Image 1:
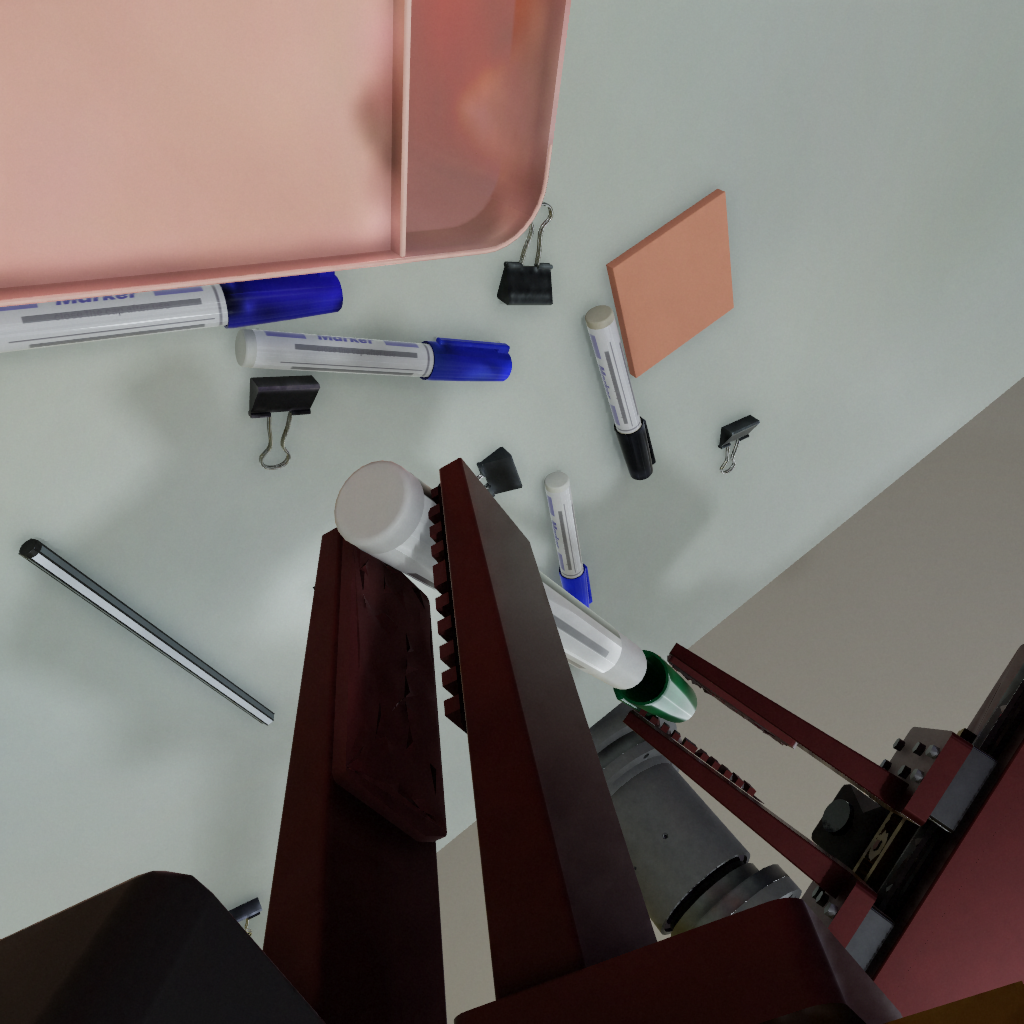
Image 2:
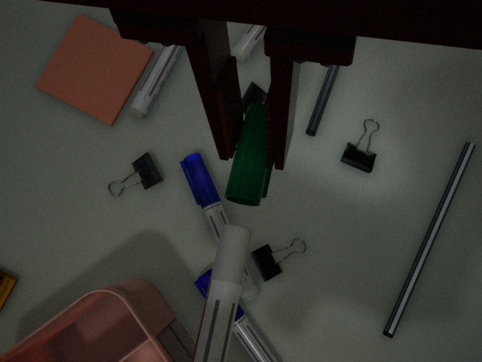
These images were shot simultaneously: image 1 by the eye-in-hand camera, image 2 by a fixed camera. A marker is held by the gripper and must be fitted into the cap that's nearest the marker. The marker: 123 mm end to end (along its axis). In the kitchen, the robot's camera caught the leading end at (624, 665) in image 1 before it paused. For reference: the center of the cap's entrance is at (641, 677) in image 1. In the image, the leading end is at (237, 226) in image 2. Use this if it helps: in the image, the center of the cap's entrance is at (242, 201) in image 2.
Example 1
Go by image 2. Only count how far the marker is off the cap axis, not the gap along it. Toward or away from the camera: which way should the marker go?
Toward the camera
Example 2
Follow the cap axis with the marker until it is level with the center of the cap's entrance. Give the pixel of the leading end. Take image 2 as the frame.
(243, 202)
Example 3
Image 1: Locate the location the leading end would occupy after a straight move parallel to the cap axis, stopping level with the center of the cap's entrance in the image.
(635, 673)
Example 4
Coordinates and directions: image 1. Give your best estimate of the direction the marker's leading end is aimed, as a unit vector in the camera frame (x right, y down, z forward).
[0.42, 0.36, 0.83]
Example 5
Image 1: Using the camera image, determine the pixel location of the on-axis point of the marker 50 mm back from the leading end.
(557, 622)
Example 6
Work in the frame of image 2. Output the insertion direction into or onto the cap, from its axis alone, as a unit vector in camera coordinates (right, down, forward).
[0.22, -0.95, 0.23]
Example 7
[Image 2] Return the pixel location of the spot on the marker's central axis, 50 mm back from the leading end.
(212, 346)
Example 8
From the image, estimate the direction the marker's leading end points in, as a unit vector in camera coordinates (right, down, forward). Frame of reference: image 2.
[0.21, -0.95, 0.24]
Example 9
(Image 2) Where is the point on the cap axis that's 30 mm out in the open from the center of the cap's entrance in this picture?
(226, 269)
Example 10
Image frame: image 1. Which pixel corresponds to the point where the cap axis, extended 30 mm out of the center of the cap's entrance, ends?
(609, 654)
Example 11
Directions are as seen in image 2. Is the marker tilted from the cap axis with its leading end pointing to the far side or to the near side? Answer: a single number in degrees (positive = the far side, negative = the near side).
0.2
